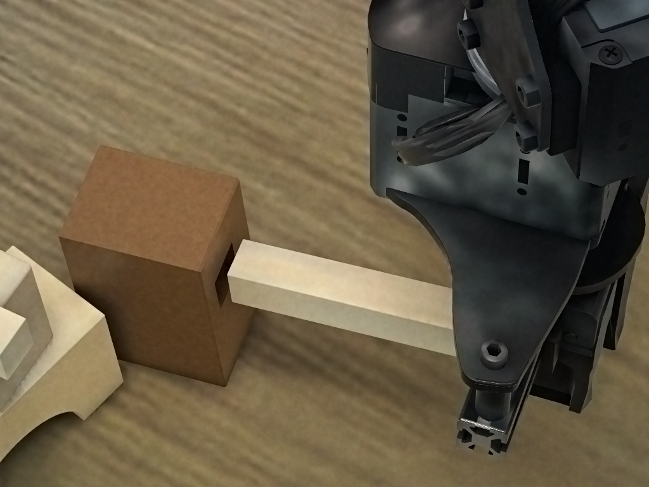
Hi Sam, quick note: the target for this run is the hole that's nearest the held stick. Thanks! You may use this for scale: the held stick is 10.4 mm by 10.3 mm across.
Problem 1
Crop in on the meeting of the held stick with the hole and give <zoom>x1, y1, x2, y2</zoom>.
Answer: <zoom>170, 120, 410, 360</zoom>
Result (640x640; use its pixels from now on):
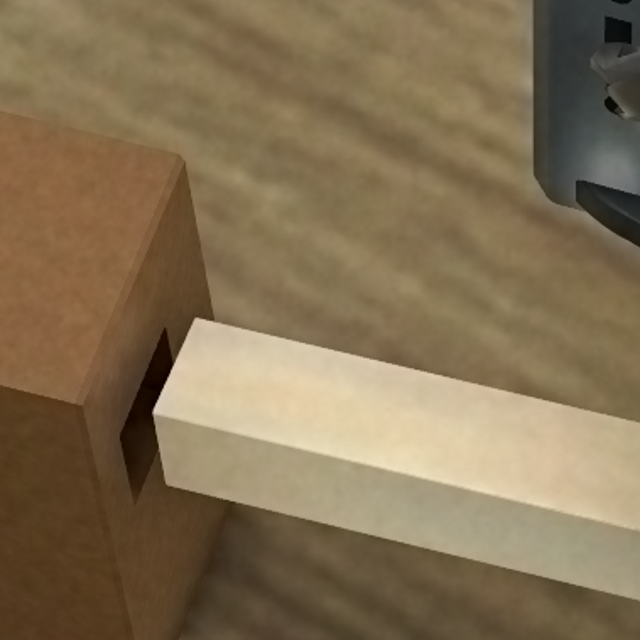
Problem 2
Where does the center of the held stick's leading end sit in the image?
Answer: (179, 401)
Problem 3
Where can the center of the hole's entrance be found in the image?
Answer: (149, 416)
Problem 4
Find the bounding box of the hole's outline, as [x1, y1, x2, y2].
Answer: [119, 324, 179, 507]
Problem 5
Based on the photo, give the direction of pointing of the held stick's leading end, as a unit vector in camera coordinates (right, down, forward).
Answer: [-0.94, -0.22, 0.26]
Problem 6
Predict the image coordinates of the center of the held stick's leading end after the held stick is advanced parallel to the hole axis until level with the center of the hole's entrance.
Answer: (145, 392)
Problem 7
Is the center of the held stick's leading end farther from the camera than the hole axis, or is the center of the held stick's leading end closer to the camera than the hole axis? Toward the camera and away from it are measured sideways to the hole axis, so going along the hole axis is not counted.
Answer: Closer
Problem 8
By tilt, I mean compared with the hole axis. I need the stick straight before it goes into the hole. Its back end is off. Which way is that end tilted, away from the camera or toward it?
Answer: Toward the camera.
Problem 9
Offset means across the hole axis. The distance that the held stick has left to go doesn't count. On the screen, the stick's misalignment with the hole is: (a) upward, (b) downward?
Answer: (a) upward
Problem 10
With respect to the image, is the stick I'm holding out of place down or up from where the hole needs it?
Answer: up
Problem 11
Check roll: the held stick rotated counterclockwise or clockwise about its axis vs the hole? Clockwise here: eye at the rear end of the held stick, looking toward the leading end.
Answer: Clockwise
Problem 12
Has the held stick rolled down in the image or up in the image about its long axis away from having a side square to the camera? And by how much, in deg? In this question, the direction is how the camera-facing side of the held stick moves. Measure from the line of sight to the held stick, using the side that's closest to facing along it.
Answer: 34 deg up
